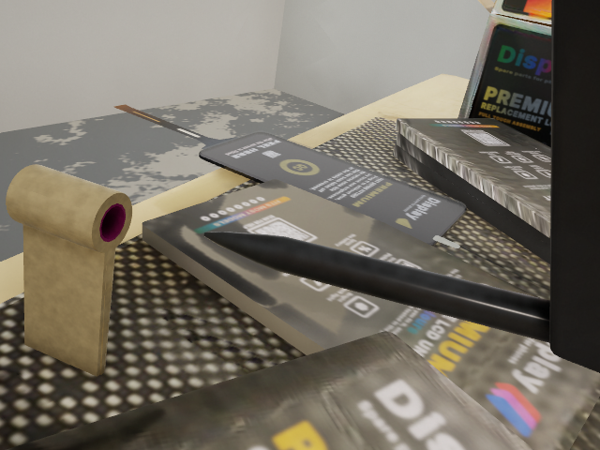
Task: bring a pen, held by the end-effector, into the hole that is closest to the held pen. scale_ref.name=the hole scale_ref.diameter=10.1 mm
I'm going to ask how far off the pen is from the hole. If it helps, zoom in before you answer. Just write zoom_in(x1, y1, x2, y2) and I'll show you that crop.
zoom_in(10, 90, 310, 390)
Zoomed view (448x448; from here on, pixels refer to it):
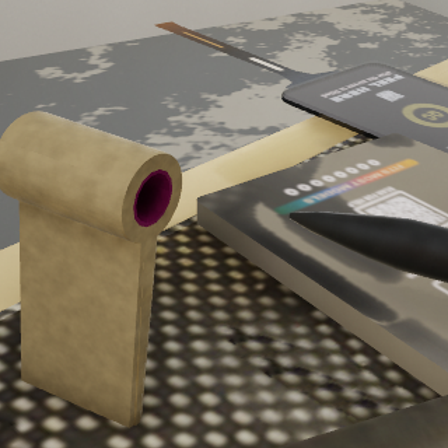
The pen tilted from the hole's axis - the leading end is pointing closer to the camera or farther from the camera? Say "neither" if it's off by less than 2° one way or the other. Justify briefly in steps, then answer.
Leading end at (290, 215)
20 mm back along its center line: (391, 241)
If it were straight, that would be at (391, 249)
The difference has a component of 2.6 px closer to the camera
At about 1.64 px/mm, that's 2.6 / 1.64 = 1.6 mm
Its tail end leans asin(1.6 / 20) = 5° that way, so its leading end points farther from the camera
Answer: Farther
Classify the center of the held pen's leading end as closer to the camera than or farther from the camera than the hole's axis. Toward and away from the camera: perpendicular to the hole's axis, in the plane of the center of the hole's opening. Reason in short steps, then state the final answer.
Leading end at (290, 215), hole at (153, 198)
Gap along the axis ≈ 29.6 mm
Pushed straight in, it lands at (154, 169)
Its miss has a component of 9.9 px closer to the camera
Scale that way ≈ 2.99 px/mm
Offset = 9.9 / 2.99 = 3.3 mm
Answer: Closer
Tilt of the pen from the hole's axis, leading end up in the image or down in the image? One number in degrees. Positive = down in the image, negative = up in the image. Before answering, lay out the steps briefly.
Leading end at (290, 215)
20 mm back along its center line: (391, 241)
If it were straight, that would be at (391, 249)
The difference has a component of 7.9 px up in the image
At about 5.77 px/mm, that's 7.9 / 5.77 = 1.4 mm
Its tail end leans asin(1.4 / 20) = 4° that way, so its leading end points down in the image
Answer: 4
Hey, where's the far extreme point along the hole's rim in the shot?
(167, 202)
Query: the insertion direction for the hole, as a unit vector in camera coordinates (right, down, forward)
[-0.92, -0.29, 0.25]
